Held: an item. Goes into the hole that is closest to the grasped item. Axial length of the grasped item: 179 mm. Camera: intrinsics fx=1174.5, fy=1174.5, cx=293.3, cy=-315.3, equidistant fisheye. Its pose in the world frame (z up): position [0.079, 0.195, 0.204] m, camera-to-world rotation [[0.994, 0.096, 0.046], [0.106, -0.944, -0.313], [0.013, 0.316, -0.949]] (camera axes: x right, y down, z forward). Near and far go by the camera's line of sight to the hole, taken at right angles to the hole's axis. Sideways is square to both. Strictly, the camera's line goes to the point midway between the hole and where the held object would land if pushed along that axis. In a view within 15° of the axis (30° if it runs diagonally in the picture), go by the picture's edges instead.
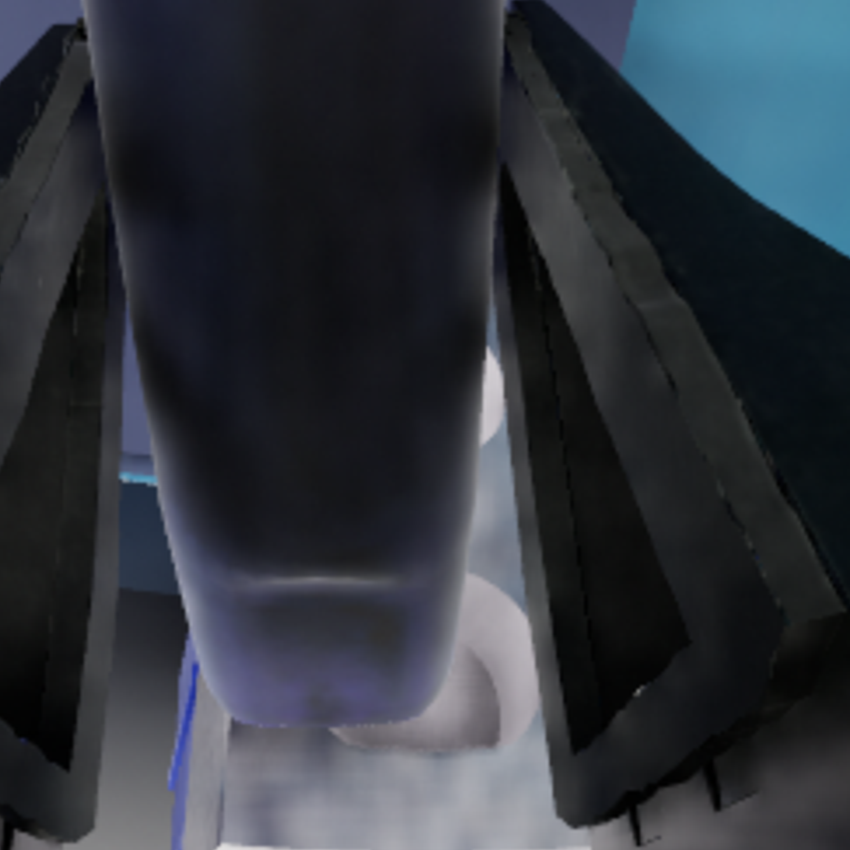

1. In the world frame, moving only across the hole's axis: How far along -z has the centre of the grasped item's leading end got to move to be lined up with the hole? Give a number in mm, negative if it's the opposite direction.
0.6
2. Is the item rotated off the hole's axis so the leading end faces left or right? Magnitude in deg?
Right, 12 deg
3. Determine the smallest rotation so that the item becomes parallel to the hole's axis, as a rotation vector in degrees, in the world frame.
[1, 0, -13]
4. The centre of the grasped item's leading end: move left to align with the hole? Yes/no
No
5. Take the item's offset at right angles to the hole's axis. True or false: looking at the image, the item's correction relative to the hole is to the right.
True
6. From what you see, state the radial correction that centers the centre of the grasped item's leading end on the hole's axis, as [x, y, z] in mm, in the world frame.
[15.1, -1.2, -0.6]
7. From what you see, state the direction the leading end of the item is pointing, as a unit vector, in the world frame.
[0.14, -0.99, 0.02]
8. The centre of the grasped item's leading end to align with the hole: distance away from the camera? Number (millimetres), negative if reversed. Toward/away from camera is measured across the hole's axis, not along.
8.0
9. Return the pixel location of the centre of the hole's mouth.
[424, 661]
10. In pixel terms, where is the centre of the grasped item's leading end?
[326, 639]
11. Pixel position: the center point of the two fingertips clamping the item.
[300, 70]
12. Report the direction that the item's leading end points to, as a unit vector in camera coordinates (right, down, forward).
[0.04, 0.95, 0.30]
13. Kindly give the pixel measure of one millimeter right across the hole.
7.1
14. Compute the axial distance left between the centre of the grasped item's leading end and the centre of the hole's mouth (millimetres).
7.9 mm
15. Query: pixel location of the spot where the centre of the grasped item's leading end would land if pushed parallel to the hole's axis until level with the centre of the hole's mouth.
[314, 662]
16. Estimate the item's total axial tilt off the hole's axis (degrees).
13 deg
